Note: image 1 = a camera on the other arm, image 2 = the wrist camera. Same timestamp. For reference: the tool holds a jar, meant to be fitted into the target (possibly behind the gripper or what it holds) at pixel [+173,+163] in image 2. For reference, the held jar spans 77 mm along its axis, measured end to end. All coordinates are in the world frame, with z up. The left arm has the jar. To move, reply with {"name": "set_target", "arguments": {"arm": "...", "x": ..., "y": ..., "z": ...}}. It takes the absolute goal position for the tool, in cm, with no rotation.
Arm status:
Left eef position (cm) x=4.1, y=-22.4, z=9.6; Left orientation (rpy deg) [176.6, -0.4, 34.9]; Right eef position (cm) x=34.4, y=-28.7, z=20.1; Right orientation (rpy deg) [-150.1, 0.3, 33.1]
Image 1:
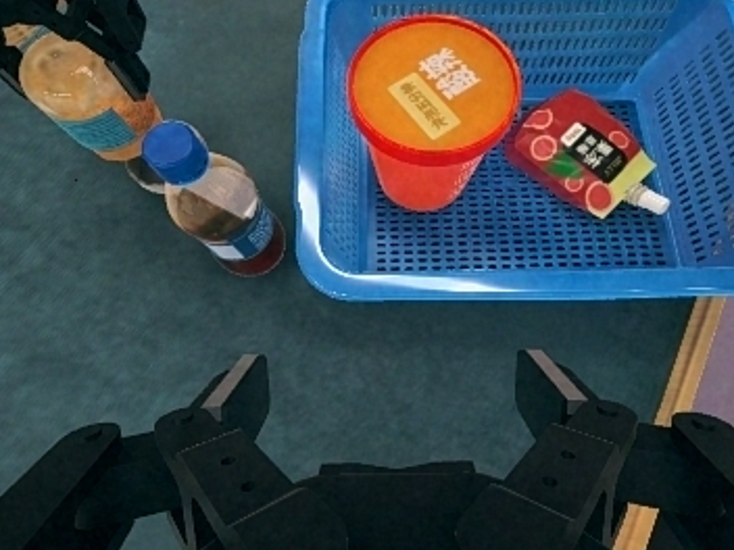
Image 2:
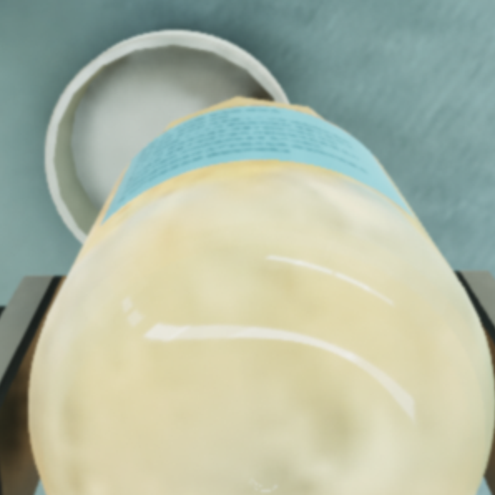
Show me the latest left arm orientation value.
[176.6, -0.4, 34.9]
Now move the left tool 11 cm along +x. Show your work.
Now at x=4.1, y=-22.4, z=9.6
Move by x=11.0, y=0.0, z=0.0
x: 4.1 + 11.0 = 15.1
y: -22.4 + 0.0 = -22.4
z: 9.6 + 0.0 = 9.6
Answer: {"name": "set_target", "arguments": {"arm": "left", "x": 15.1, "y": -22.4, "z": 9.6}}
